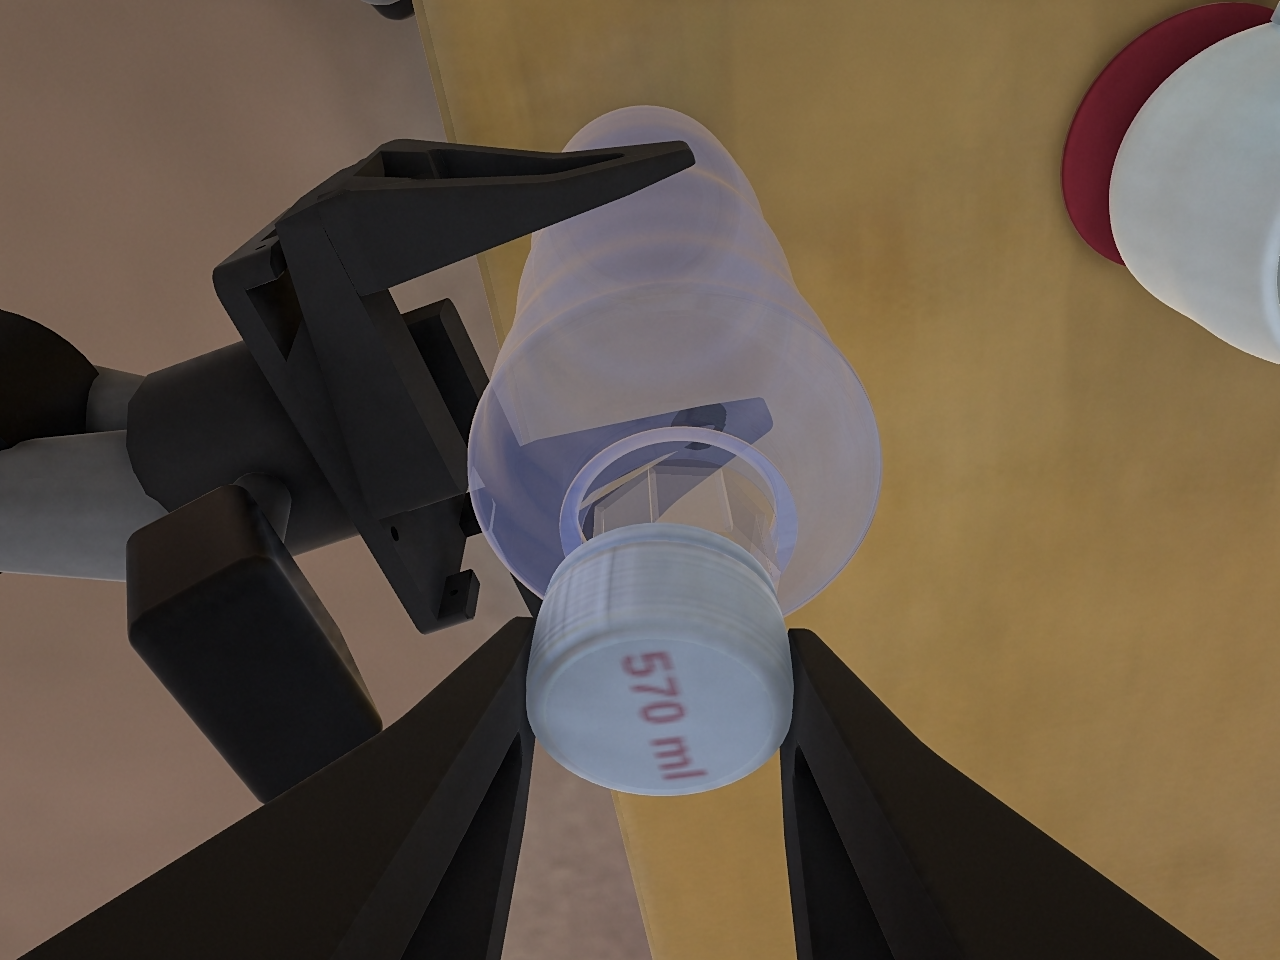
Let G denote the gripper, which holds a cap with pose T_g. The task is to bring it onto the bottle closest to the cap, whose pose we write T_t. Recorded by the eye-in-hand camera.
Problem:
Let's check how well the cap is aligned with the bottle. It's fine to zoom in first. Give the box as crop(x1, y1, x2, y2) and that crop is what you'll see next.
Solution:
crop(420, 330, 860, 770)
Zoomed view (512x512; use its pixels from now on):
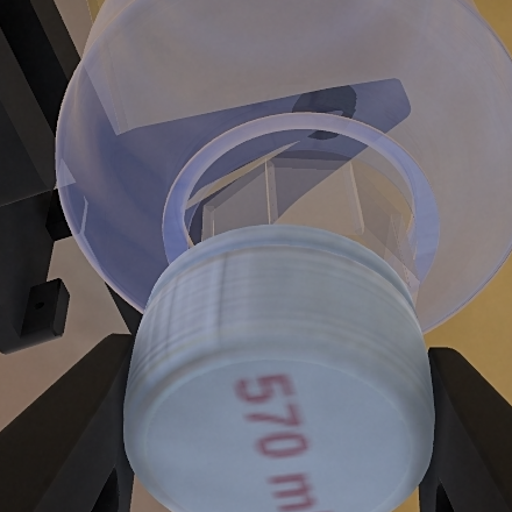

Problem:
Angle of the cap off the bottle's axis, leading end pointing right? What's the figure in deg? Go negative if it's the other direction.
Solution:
4

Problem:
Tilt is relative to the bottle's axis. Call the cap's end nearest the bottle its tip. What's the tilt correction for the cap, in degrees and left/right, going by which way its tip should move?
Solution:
4° left

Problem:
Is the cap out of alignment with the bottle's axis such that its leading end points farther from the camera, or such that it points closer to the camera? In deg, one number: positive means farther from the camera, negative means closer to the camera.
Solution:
-5

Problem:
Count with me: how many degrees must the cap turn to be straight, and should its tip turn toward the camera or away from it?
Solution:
5 degrees, away from the camera.

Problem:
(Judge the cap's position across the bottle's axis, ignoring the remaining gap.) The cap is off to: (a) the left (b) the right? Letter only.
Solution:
a

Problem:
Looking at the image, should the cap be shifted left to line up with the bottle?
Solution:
No
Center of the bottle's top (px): (307, 313)
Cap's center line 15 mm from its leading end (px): (278, 427)
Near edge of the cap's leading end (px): (269, 220)
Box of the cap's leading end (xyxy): [145, 220, 417, 420]
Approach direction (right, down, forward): [-0.02, -0.50, 0.86]
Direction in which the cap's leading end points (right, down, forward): [0.04, -0.58, 0.82]
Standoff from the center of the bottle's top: 2.6 mm
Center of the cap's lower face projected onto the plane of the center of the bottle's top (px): (279, 314)
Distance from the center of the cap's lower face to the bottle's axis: 3.3 mm
